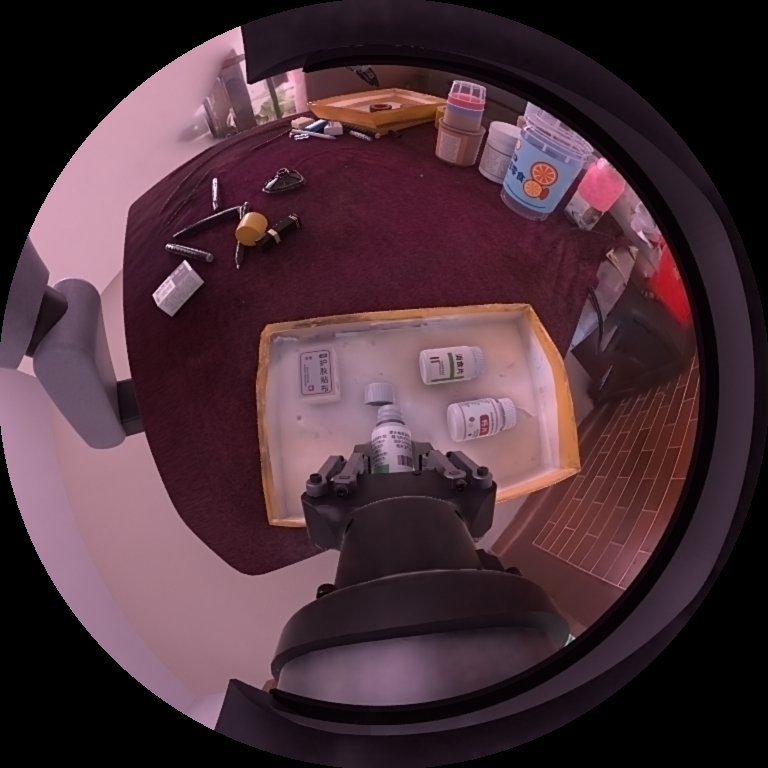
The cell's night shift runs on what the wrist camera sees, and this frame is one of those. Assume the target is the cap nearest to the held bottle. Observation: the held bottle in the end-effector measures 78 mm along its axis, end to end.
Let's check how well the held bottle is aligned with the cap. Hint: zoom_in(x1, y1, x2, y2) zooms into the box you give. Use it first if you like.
zoom_in(340, 380, 440, 480)
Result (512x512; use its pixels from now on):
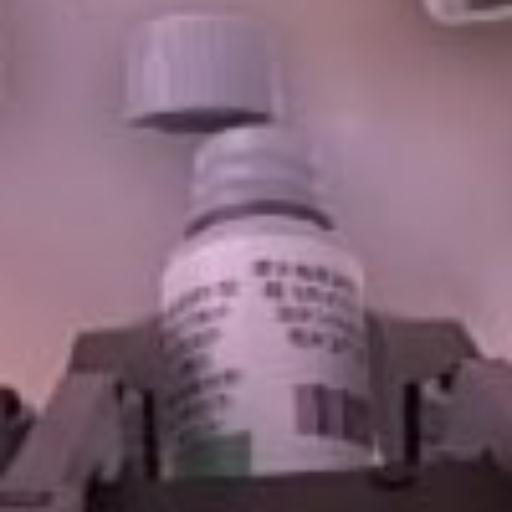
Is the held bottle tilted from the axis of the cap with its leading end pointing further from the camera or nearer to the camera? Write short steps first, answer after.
If it were straight, the held bottle would be seen about 82° from end-on
It's seen about 58° from end-on
Its back end leans 82 - 58 = 24° nearer to the camera, so its leading end points further from the camera
Answer: further
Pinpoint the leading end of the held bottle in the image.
[255, 158]
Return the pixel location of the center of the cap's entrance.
[203, 120]
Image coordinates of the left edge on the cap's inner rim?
[132, 123]
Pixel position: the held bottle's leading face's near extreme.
[255, 125]
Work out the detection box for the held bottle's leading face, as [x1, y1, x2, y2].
[195, 125, 316, 189]
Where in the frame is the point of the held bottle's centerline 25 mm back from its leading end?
[262, 285]
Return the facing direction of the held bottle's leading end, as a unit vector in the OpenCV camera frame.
[-0.03, -0.79, 0.61]
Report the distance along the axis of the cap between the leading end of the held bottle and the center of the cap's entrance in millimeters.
8.1 mm
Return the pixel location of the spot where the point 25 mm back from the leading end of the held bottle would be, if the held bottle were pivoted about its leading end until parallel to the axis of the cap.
[261, 300]
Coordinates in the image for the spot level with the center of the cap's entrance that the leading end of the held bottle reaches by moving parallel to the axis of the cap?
[254, 113]
